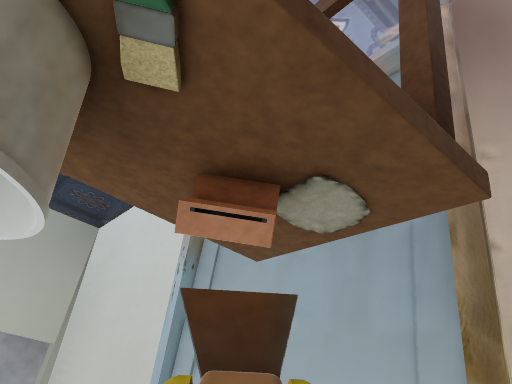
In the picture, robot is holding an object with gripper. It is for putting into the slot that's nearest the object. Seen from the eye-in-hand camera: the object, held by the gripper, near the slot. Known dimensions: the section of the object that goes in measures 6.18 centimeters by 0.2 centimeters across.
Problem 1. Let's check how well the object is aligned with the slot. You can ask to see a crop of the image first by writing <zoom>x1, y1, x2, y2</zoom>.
<zoom>90, 104, 370, 384</zoom>
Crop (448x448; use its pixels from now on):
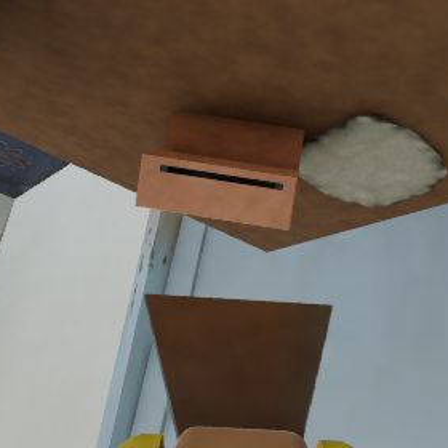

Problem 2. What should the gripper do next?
Swing the object's rear end 6° to the left, pivoting on its leading end. Roll it 4° clockwise, as seen from its rear end. Shift the object 27 mm to the left and 27 mm toward the top of the picture. Then guide it straight in.

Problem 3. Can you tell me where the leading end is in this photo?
(239, 301)

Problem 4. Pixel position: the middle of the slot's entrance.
(221, 177)

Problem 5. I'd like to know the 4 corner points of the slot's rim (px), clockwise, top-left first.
(167, 166), (276, 182), (275, 188), (166, 172)

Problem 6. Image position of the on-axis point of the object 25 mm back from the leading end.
(239, 326)

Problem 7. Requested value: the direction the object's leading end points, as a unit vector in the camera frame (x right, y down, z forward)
[-0.04, -0.04, 1.00]

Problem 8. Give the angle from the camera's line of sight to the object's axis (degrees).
16

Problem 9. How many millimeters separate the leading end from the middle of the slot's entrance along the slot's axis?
Can't tell exactly from nearly end-on: about 153 to 192 mm. A look from the side would help.

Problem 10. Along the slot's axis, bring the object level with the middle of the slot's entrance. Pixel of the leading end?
(267, 225)

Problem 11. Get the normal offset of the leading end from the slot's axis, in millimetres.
38
